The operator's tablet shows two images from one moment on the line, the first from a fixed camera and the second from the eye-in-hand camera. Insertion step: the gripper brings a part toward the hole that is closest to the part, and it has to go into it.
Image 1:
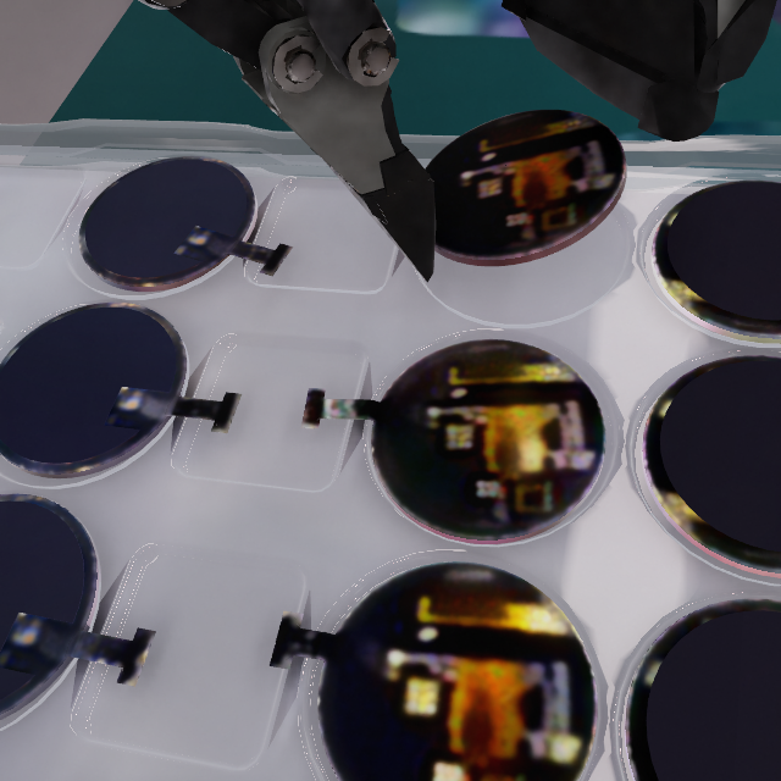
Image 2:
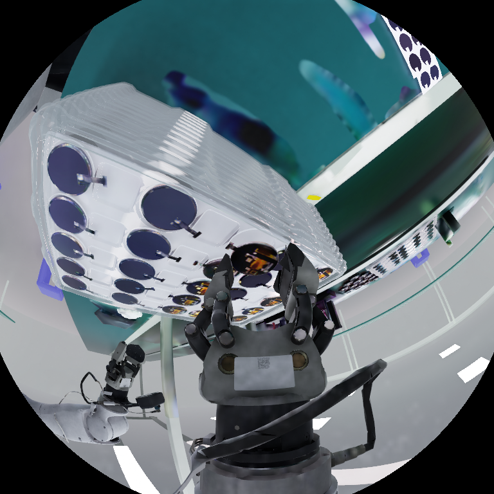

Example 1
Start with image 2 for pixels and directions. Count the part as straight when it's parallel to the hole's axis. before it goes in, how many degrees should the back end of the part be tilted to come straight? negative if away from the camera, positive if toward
-9.4°
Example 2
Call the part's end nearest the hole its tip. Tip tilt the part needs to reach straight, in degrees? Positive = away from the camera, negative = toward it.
-9.4°
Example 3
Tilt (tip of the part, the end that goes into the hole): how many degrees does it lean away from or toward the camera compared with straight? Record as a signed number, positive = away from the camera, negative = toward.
9.4°
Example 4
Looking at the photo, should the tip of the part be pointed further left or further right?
It should be pointed further left.
